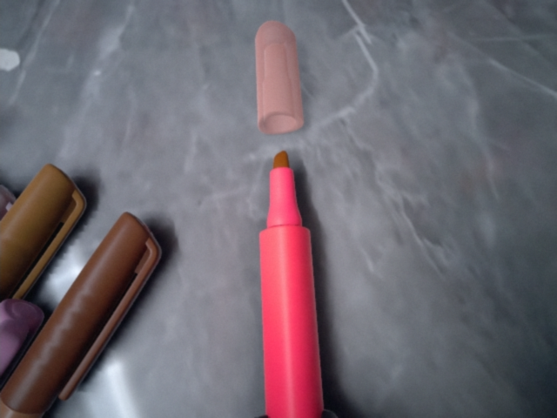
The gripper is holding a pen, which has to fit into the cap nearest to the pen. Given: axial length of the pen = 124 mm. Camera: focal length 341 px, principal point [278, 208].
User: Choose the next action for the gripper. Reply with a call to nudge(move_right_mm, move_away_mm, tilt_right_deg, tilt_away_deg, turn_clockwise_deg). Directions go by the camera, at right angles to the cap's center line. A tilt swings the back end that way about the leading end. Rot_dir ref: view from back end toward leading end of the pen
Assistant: nudge(-0.1, 2.1, 0, 1, 0)
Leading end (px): [281, 150]
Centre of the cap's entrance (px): [279, 123]
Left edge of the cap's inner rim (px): [263, 125]
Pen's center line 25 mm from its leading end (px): [286, 226]
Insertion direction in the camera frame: [-0.05, -0.96, 0.26]
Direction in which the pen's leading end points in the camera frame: [-0.05, -0.96, 0.27]
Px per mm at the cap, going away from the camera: 1.5

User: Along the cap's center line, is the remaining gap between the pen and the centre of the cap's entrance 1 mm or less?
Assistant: No
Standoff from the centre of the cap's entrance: 1.08 cm
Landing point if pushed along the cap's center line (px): [279, 120]
